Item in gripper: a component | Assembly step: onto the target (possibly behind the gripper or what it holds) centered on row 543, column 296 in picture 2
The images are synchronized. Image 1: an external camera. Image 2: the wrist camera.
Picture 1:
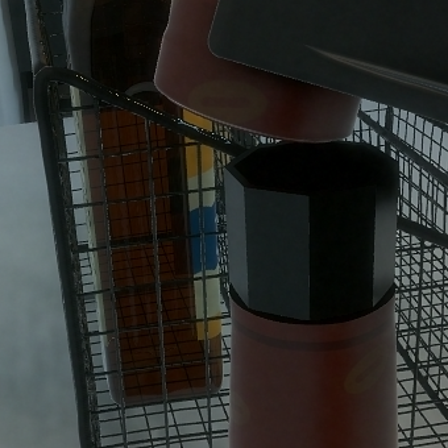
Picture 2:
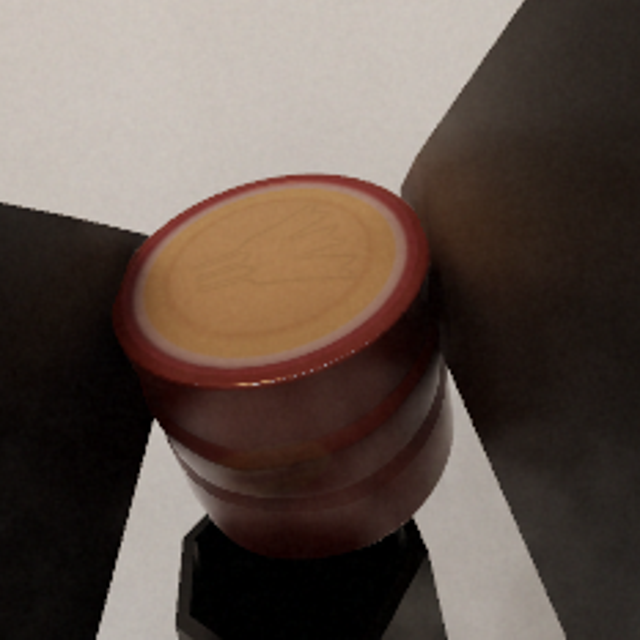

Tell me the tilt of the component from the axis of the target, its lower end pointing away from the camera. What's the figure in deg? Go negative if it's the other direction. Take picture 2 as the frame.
18
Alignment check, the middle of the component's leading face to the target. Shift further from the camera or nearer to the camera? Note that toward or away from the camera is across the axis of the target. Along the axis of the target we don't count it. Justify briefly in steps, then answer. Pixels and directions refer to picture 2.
Picture 2: lower end at (315, 417), target at (296, 543)
Picture 1: lower end at (249, 113), target at (310, 164)
Let g be the gap along the axis, d the offset away from picture 2's camera, and s the offset to the right in picture 2
s ≈ 5.3 mm
In picture 2 it looks 11.0 mm out along the axis: 0.74 g + 0.67 d - 0.03 s = 11.0
In picture 1 it looks 8.2 mm out along the axis: 0.94 g - 0.13 d + 0.31 s = 8.2
Solving: g = 8.0 mm, d = 7.8 mm
Answer: nearer
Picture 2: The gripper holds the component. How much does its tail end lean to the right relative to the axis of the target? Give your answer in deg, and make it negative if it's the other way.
-3
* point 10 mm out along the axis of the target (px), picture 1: (309, 101)
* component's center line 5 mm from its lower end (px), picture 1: (258, 82)
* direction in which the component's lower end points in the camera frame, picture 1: [-0.23, 0.88, 0.41]
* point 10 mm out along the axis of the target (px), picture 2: (275, 458)
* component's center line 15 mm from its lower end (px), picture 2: (286, 324)
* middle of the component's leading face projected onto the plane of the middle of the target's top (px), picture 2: (329, 478)
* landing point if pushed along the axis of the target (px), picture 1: (251, 161)
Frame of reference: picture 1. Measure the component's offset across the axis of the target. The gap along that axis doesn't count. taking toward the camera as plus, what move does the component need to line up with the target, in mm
+2.2 mm
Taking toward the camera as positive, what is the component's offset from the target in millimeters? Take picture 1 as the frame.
-2.2 mm
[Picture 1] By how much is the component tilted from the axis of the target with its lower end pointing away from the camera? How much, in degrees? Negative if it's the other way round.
-4
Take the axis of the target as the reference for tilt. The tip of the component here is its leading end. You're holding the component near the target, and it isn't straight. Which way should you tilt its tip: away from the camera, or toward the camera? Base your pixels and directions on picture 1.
away
